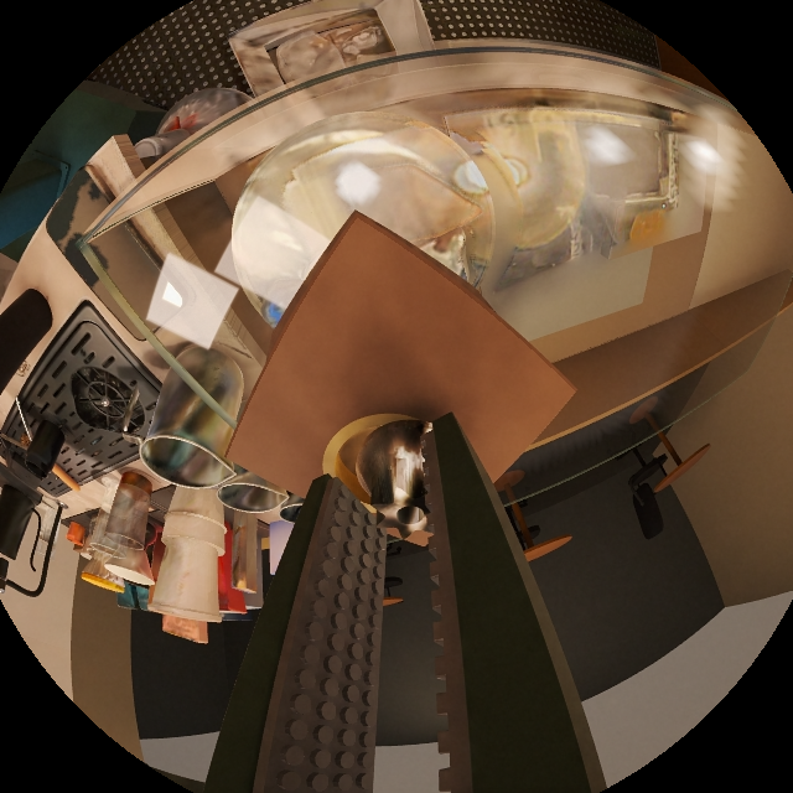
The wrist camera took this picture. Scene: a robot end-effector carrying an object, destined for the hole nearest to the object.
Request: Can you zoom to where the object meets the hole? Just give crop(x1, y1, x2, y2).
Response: crop(260, 270, 560, 570)
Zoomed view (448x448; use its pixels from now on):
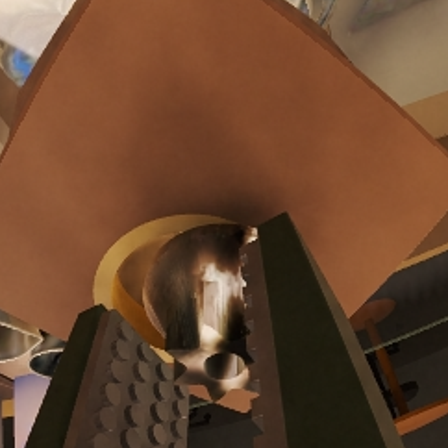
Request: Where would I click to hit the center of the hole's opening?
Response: (189, 298)
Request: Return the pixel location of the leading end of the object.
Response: (222, 290)
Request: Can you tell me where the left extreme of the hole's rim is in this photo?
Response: (112, 306)
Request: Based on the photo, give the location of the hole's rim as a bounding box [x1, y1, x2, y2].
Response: [111, 231, 267, 352]
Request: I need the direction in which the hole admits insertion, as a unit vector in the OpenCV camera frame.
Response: [-0.07, -0.43, 0.90]
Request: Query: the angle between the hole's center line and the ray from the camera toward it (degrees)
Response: 39°
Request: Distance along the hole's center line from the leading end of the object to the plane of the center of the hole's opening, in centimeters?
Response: 0.42 cm
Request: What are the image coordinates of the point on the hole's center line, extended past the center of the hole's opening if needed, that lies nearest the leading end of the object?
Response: (190, 312)
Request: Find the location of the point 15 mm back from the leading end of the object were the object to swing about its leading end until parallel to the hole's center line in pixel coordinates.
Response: (233, 351)
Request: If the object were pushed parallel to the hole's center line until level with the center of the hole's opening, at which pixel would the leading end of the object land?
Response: (219, 276)
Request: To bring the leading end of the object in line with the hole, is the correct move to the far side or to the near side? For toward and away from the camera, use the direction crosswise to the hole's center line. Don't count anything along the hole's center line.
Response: far side
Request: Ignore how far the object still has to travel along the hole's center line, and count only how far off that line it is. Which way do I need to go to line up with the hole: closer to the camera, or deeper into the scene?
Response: Deeper into the scene.
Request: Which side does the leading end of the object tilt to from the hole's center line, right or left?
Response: right
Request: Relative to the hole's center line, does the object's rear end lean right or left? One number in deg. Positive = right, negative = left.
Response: -5
